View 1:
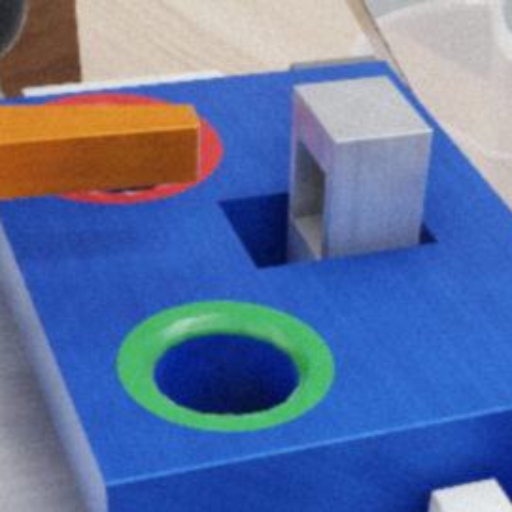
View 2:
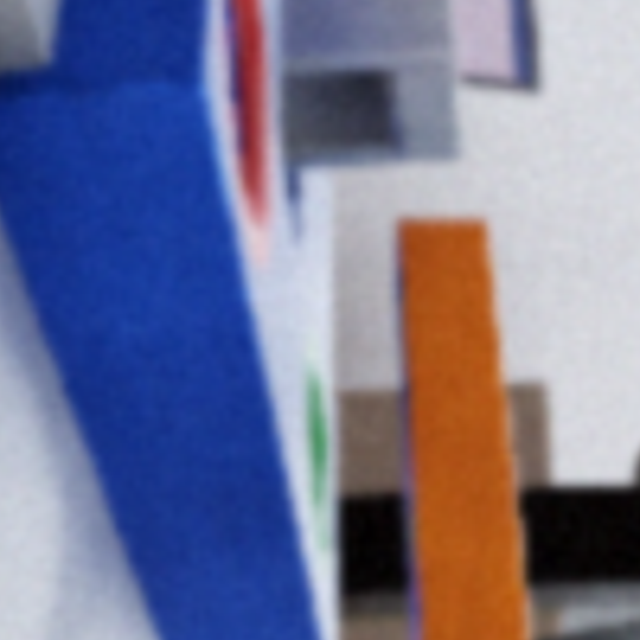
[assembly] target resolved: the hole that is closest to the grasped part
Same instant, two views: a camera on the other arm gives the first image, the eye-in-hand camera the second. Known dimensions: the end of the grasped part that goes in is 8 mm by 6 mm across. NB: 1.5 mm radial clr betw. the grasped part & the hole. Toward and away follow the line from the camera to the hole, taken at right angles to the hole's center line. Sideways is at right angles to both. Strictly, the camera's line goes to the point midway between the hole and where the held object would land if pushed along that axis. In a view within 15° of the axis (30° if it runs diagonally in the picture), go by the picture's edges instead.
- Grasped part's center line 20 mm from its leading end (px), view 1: (41, 156)
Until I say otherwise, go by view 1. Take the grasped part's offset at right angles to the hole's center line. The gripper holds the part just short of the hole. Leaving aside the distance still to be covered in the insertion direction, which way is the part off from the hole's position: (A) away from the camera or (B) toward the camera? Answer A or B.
B
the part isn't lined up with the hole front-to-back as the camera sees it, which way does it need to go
back, away from the camera
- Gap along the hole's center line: 16 mm
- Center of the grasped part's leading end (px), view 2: (441, 234)
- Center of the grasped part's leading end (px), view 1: (196, 143)
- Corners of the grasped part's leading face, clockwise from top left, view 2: (397, 214), (488, 215), (483, 254), (395, 253)
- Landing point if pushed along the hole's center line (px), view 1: (314, 129)
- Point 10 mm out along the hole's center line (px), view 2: (330, 188)
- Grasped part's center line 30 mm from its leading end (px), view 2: (457, 504)
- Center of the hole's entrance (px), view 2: (330, 112)
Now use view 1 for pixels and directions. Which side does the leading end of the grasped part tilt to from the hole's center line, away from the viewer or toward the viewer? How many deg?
Toward, 2°
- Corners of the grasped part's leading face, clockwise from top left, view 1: (191, 102), (202, 126), (200, 183), (191, 159)
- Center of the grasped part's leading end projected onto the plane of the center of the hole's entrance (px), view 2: (435, 107)
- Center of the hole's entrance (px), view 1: (310, 198)
